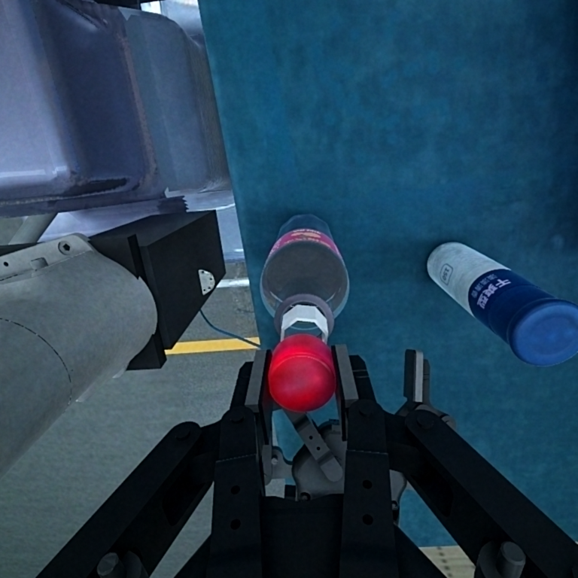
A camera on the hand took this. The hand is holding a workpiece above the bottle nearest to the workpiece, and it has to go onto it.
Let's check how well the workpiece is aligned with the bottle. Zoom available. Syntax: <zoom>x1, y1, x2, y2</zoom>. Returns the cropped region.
<zoom>230, 290, 370, 430</zoom>
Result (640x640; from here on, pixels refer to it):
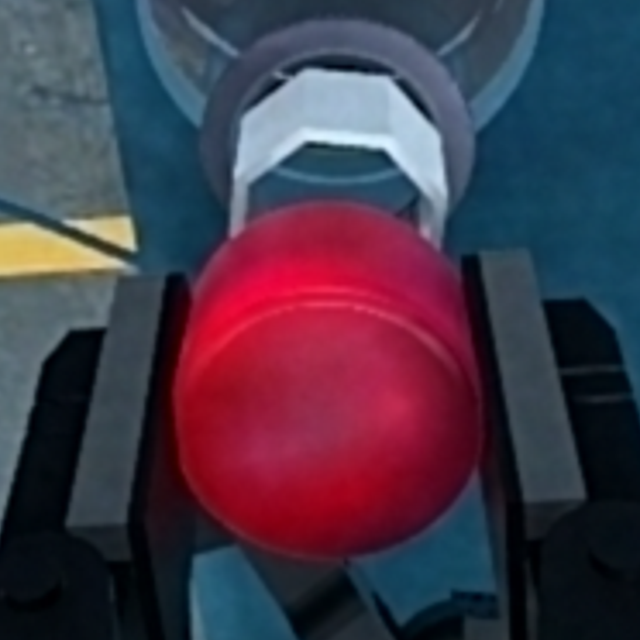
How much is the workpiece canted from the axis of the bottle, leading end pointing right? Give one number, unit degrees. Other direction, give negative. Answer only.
1
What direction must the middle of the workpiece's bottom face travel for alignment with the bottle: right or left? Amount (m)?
0.0005 m right
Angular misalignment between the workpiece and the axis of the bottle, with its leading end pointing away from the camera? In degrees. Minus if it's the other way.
5
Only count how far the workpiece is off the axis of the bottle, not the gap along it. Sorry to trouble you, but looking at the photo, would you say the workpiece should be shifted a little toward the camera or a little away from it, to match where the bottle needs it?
toward
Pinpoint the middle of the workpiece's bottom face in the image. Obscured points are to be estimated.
(330, 334)
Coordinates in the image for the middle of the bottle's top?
(336, 227)
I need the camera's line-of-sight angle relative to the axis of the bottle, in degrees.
29
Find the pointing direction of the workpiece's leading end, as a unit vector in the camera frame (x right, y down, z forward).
[0.05, -0.26, 0.96]
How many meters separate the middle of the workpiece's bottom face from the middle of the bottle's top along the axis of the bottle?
0.0069 m
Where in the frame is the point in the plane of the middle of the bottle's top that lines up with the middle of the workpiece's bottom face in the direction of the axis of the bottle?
(330, 300)
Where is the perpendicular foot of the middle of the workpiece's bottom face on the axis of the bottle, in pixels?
(335, 260)
